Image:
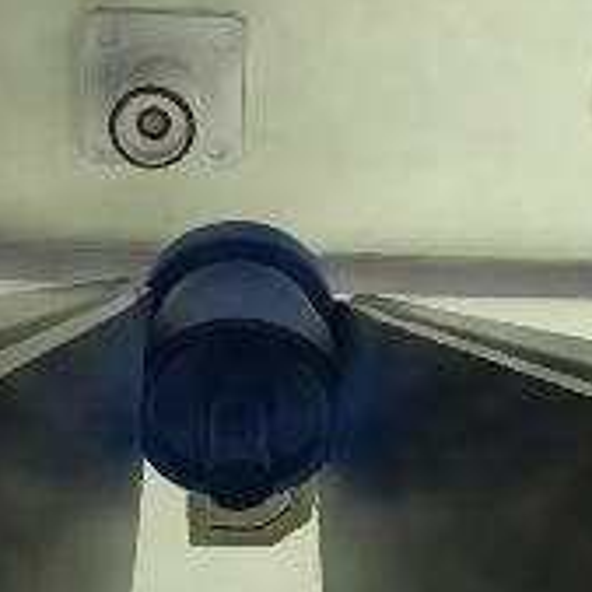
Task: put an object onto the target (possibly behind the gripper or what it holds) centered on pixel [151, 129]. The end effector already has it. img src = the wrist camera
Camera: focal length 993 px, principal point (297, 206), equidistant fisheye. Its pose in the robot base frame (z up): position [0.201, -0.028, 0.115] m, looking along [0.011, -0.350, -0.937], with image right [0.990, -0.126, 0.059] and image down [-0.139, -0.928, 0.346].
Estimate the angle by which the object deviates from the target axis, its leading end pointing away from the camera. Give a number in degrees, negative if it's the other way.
0

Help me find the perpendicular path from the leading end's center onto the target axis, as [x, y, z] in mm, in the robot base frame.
[-6.9, 8.2, 0.0]

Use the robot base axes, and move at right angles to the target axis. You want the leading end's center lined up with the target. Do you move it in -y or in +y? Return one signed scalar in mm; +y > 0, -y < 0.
8.2

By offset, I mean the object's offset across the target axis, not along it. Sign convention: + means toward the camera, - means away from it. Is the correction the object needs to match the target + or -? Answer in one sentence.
The correction is +.

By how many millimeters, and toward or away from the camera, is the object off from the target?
6.0 mm away from the camera.

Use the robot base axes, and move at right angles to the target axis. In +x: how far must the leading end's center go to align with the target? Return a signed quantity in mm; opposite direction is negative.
-6.9

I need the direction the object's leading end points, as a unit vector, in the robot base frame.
[0.00, 0.00, -1.00]

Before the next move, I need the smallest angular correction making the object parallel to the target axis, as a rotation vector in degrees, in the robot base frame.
[0, 0, 0]

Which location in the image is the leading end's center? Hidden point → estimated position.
(236, 308)

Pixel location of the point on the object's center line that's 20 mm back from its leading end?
(239, 461)

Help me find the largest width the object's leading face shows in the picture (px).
196 px

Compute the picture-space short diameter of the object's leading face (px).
173 px

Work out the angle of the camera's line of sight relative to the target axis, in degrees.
16°

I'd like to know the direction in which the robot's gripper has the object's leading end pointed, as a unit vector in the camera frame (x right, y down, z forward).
[-0.06, -0.35, 0.94]

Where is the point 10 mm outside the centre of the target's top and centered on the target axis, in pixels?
(142, 161)

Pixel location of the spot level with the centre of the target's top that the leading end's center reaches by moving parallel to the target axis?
(235, 199)

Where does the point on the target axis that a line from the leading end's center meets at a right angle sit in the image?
(125, 220)

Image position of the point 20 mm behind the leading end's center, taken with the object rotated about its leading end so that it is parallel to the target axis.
(237, 461)

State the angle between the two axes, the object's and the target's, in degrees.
0°
